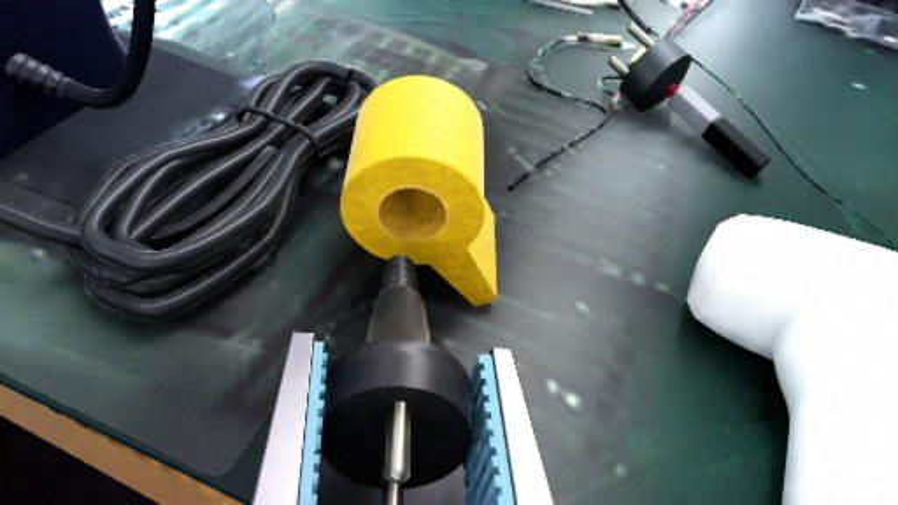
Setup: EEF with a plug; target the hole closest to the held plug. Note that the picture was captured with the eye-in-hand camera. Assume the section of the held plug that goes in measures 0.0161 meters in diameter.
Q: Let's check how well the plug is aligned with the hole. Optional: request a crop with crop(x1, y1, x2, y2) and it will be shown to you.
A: crop(250, 80, 630, 460)
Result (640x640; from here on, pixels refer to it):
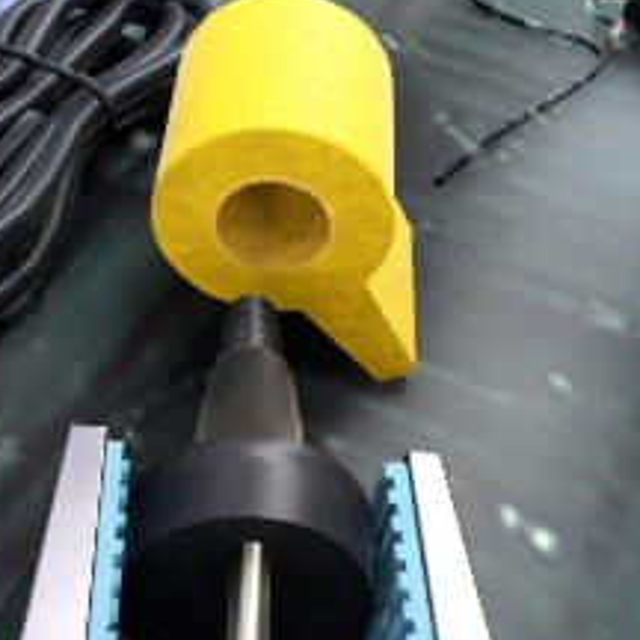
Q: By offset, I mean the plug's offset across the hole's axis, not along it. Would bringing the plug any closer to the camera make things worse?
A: No
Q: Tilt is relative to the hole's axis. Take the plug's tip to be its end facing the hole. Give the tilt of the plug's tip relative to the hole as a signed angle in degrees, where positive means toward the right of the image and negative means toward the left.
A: -3°
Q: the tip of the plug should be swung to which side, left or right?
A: right
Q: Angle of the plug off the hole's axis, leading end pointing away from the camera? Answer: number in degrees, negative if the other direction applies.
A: 10
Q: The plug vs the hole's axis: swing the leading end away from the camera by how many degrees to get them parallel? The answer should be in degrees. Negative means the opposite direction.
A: -10
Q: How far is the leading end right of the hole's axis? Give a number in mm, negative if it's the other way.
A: -2.1
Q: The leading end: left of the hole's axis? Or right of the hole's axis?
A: left
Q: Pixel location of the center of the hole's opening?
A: (272, 226)
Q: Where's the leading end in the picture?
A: (252, 304)
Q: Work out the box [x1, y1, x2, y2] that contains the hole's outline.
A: [215, 181, 329, 267]
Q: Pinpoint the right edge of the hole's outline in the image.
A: (329, 231)
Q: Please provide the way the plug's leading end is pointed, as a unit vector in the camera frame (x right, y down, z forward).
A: [-0.04, -0.57, 0.82]
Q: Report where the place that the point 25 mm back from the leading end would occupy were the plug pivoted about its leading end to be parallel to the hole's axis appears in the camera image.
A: (240, 420)
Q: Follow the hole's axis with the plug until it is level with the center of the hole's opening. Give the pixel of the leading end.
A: (255, 276)
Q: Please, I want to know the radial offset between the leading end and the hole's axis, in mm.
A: 12.1
